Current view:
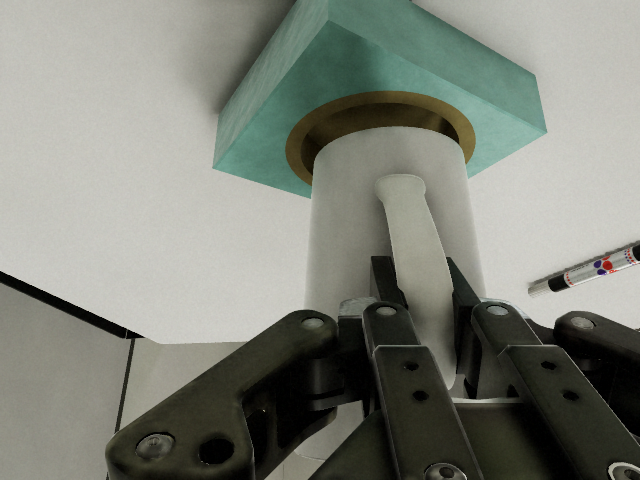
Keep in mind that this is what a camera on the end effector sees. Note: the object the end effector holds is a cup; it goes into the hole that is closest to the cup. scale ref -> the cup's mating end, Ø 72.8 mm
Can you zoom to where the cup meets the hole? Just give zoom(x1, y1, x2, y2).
zoom(240, 0, 530, 290)
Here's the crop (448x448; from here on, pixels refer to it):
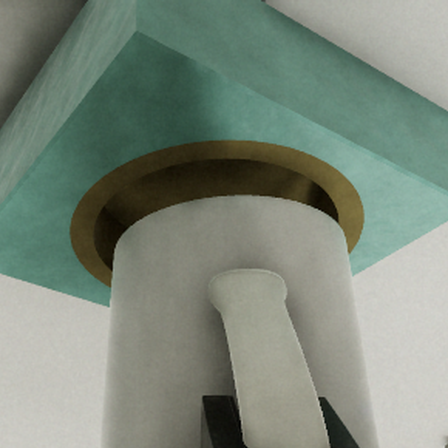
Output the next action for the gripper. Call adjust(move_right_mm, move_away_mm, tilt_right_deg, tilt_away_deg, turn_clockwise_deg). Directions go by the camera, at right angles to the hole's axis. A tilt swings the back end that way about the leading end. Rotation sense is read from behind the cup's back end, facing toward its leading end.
adjust(-4.0, 5.7, 0, -7, 0)
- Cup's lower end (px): [227, 251]
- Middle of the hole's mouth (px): [214, 238]
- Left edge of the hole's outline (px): [94, 246]
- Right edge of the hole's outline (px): [338, 230]
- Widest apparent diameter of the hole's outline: 246 px
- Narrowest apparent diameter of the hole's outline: 139 px
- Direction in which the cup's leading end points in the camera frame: [0.00, -0.96, 0.29]
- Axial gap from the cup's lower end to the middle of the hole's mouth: 8.8 mm
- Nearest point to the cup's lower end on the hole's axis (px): [215, 262]
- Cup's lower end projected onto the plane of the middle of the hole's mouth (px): [226, 227]
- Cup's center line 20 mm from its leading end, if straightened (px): [230, 308]
